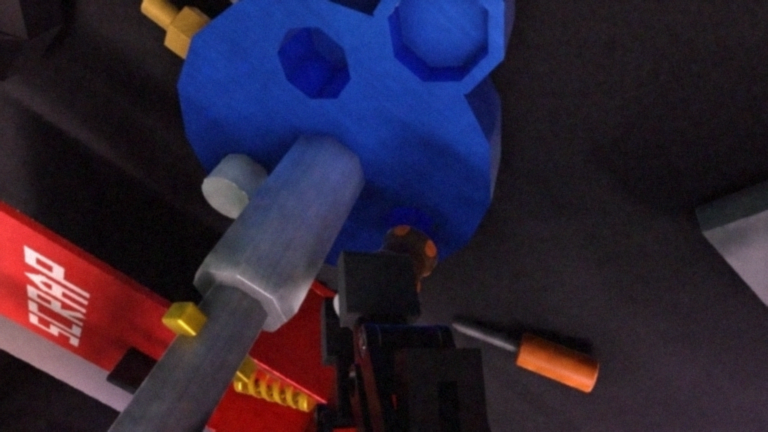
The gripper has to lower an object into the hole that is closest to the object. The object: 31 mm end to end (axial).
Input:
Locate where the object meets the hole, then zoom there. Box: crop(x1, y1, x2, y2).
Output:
crop(370, 160, 490, 280)
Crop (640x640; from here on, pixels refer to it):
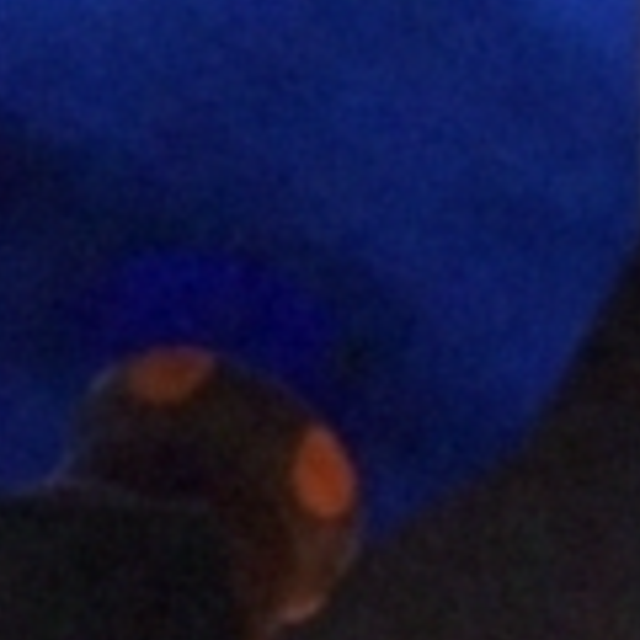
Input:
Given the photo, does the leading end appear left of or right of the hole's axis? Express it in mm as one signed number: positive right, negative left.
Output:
2.8
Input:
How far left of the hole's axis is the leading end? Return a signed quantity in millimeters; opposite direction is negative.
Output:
-2.8
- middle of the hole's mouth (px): (213, 368)
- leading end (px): (231, 458)
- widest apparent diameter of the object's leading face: 308 px
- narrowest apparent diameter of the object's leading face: 198 px
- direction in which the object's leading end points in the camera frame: [0.49, -0.57, 0.65]
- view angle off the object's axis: 50°
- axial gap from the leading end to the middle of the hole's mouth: 6.3 mm
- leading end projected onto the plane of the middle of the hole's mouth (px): (258, 382)
